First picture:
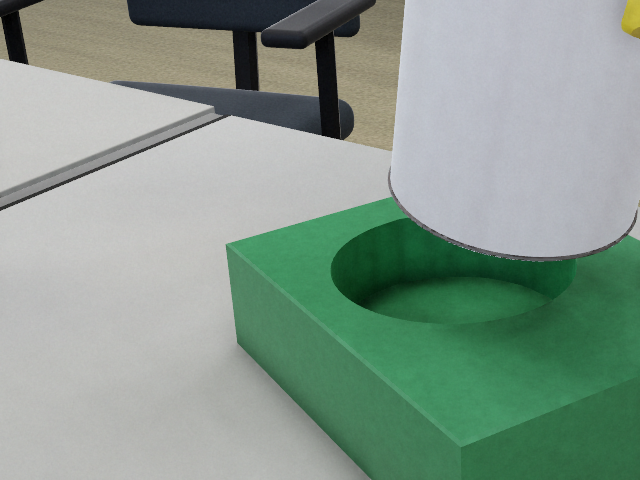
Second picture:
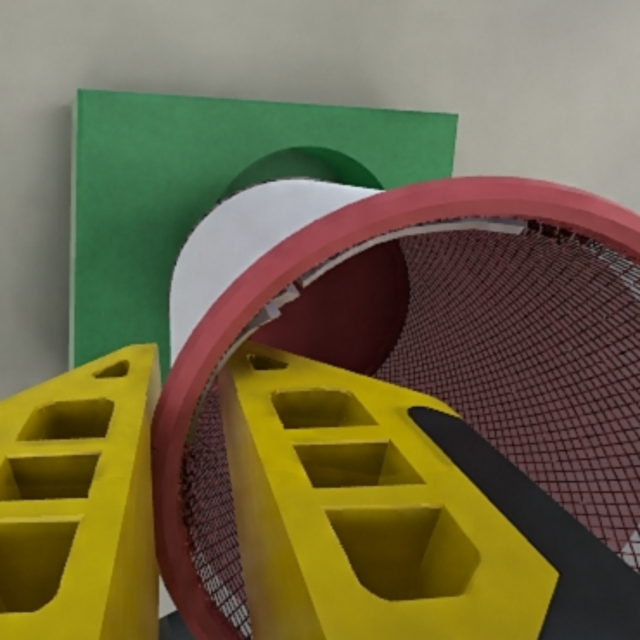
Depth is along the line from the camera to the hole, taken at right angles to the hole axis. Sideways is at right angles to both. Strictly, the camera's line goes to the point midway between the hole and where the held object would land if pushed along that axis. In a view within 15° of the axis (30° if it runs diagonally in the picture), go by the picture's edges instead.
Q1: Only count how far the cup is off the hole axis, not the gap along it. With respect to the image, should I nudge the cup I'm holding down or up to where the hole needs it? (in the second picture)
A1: up

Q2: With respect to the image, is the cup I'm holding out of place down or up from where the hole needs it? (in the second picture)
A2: down

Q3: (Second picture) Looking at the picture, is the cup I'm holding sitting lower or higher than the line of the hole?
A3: lower

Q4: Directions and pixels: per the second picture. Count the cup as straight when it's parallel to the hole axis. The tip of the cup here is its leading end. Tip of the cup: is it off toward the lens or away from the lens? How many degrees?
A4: Away from the lens, 9°

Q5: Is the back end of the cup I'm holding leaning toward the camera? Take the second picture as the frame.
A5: Yes.

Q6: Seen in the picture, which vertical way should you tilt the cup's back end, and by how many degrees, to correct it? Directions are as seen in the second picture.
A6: Up, 7°

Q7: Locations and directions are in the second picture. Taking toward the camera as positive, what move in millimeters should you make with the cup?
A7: -16.1 mm
